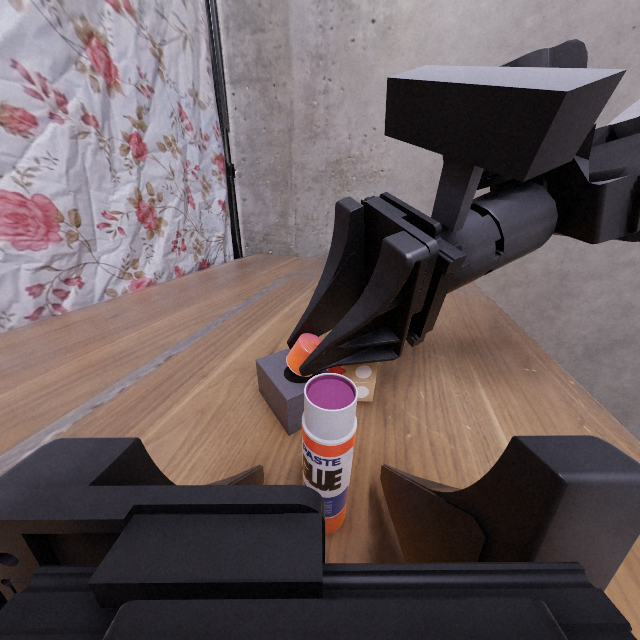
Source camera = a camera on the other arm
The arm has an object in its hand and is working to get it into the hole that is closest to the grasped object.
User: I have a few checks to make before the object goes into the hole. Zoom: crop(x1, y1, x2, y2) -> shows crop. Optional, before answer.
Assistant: crop(250, 300, 350, 400)
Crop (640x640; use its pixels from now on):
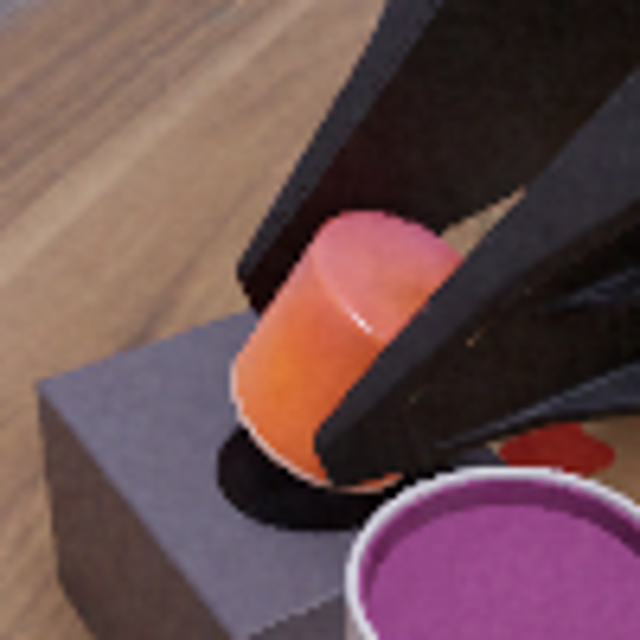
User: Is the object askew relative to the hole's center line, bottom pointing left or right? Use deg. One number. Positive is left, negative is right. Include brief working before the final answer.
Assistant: Bottom at (323, 409)
20 mm back along its center line: (392, 310)
If it were straight, that would be at (321, 283)
The difference has a component of 70.6 px right
At about 7.75 px/mm, that's 70.6 / 7.75 = 9.1 mm
Its rear end leans asin(9.1 / 20) = 27° that way, so its bottom points left
So: +27
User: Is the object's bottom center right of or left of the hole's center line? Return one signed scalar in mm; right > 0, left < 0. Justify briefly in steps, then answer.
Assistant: Bottom at (323, 409), hole at (321, 462)
Gap along the axis ≈ 8.3 mm
Pushed straight in, it lands at (324, 458)
Its miss has a component of 3.2 px right
Scale that way ≈ 7.29 px/mm
Offset = 3.2 / 7.29 = 0.4 mm
So: +0.4
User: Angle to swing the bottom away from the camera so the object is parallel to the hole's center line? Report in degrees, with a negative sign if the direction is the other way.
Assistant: -10
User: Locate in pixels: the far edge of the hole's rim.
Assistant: (320, 399)
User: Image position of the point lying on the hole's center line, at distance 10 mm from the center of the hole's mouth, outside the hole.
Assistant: (320, 402)
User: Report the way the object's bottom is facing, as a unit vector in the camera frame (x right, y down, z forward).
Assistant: [-0.49, 0.73, 0.48]
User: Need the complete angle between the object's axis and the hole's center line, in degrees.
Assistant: 29°
